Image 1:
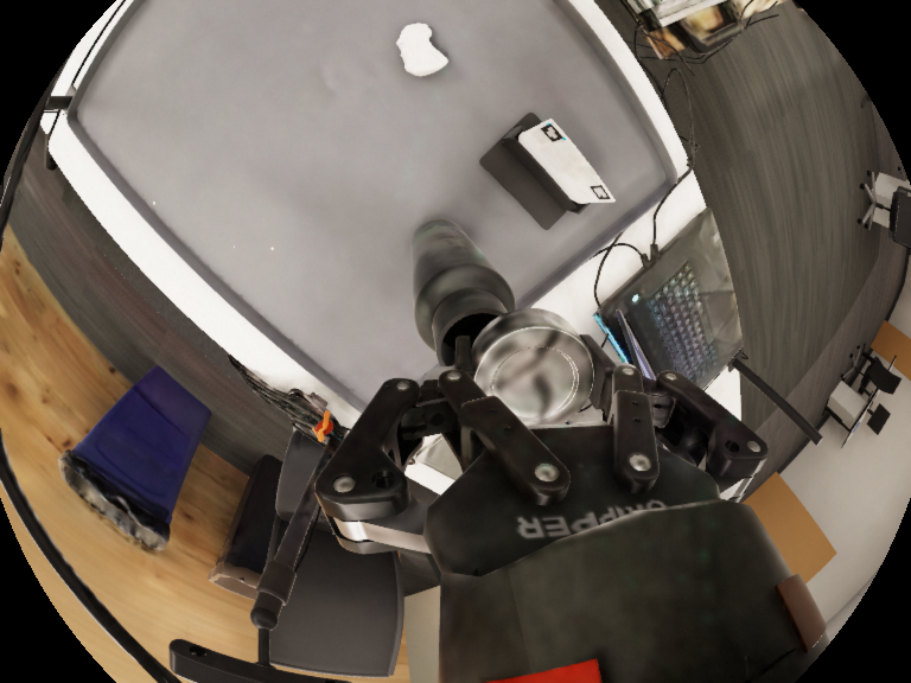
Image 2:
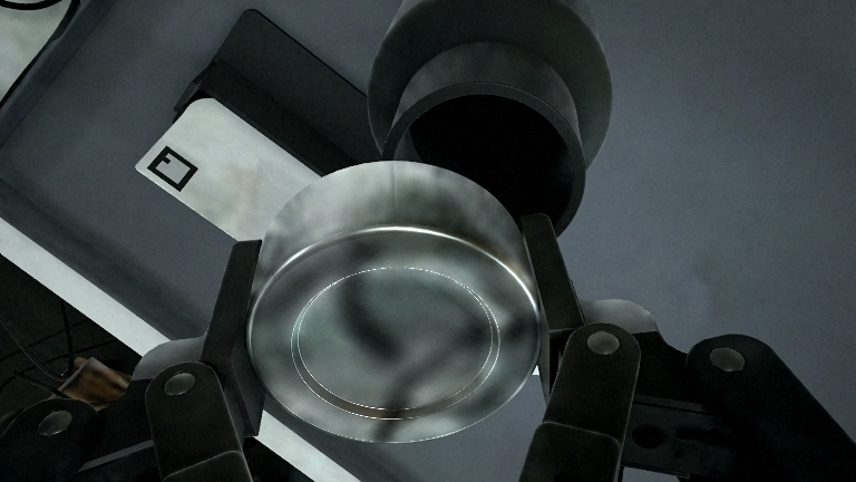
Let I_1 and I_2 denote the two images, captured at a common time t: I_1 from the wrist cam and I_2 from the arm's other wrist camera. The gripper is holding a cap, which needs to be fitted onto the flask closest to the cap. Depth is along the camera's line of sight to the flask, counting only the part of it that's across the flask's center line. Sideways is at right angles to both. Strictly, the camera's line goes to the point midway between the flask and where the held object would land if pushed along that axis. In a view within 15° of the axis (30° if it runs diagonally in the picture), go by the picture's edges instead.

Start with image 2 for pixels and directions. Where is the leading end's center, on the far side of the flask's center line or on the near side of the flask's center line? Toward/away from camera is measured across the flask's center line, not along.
far side

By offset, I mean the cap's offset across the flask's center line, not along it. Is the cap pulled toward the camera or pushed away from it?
pushed

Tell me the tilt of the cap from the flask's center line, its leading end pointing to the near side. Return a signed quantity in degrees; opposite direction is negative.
2.1

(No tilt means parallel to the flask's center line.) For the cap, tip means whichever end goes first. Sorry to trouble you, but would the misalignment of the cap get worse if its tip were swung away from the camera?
No

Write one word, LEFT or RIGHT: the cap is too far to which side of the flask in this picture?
LEFT

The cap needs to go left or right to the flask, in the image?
Right

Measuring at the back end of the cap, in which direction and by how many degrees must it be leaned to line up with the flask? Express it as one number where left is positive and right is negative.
+9.4°
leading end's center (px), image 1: (526, 361)
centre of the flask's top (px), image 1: (479, 348)
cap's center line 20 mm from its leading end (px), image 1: (534, 383)
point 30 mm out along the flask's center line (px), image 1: (491, 378)
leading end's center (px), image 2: (394, 275)
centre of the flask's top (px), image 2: (481, 181)
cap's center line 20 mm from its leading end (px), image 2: (395, 340)
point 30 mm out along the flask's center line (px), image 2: (474, 248)
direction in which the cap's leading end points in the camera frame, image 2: [-0.05, -0.58, 0.81]
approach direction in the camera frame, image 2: [0.11, -0.53, 0.84]
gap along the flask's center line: 29 mm
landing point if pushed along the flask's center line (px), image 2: (411, 209)
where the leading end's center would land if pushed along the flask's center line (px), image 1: (510, 334)
